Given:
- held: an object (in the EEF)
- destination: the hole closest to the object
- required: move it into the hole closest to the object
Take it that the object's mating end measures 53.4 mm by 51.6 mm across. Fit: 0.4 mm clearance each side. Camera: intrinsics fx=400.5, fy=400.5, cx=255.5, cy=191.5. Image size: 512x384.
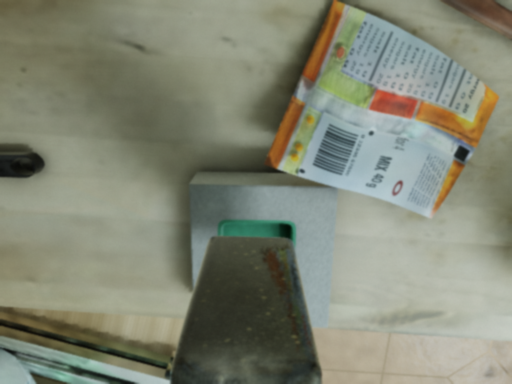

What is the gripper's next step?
Shift the object 0.37 cm to the right and 1.21 cm away from the viewer. Then push it straight in.

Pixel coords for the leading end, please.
(250, 272)

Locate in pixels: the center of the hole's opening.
(256, 255)

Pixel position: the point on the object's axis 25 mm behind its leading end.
(249, 293)

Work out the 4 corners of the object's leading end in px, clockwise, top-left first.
(208, 234), (293, 236), (289, 309), (208, 306)

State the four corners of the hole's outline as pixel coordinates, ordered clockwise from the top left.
(220, 222), (293, 223), (290, 286), (221, 284)

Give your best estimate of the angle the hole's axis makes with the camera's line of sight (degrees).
25

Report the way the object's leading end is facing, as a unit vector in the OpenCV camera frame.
[0.00, -0.28, 0.96]

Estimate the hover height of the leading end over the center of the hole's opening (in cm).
5.20

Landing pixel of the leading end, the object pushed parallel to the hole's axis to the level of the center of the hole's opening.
(252, 240)

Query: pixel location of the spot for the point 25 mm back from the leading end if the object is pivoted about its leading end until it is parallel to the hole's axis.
(248, 293)
